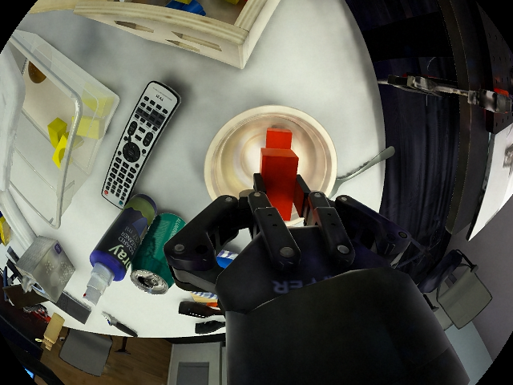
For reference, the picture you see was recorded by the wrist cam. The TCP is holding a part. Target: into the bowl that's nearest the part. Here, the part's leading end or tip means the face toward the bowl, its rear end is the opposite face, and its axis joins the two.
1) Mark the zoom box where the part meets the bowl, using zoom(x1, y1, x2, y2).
zoom(150, 30, 370, 250)
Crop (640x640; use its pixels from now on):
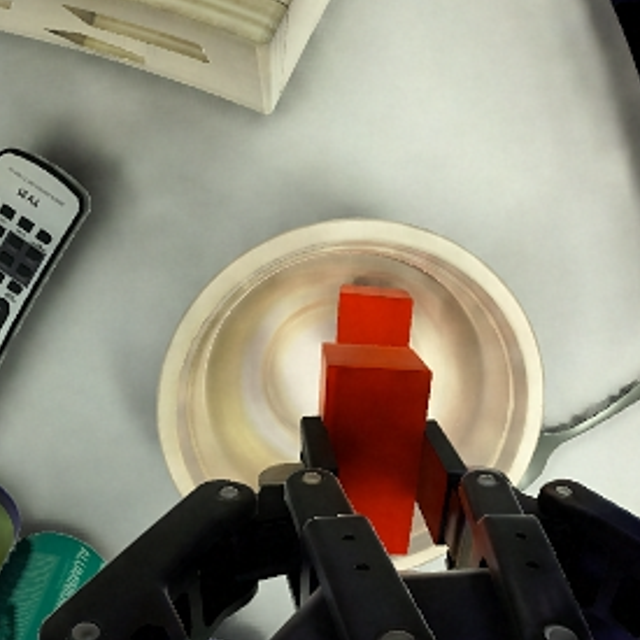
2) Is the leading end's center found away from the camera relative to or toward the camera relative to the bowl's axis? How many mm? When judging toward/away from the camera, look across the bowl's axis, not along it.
10.4 mm toward
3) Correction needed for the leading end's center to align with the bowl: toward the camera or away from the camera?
away
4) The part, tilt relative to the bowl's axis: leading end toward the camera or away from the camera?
away
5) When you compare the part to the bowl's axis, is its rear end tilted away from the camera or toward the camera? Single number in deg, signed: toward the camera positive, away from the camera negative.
5
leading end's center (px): (360, 431)
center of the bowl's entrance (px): (357, 424)
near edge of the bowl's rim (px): (298, 250)
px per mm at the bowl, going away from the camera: 2.4
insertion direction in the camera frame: [-0.06, -0.49, 0.87]
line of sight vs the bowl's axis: 26°
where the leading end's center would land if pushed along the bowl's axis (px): (349, 400)
